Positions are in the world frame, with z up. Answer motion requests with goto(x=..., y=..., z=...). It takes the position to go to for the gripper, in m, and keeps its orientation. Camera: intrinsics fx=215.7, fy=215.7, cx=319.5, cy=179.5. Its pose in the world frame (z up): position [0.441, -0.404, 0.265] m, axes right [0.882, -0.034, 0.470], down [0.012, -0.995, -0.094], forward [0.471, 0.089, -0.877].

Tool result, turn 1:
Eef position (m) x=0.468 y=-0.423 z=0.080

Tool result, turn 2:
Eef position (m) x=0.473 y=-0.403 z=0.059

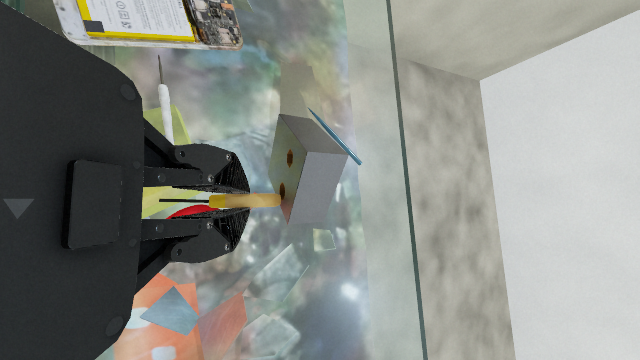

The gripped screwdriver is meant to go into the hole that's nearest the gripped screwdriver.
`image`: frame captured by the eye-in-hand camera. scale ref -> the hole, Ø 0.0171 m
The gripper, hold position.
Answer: goto(x=0.473, y=-0.403, z=0.059)
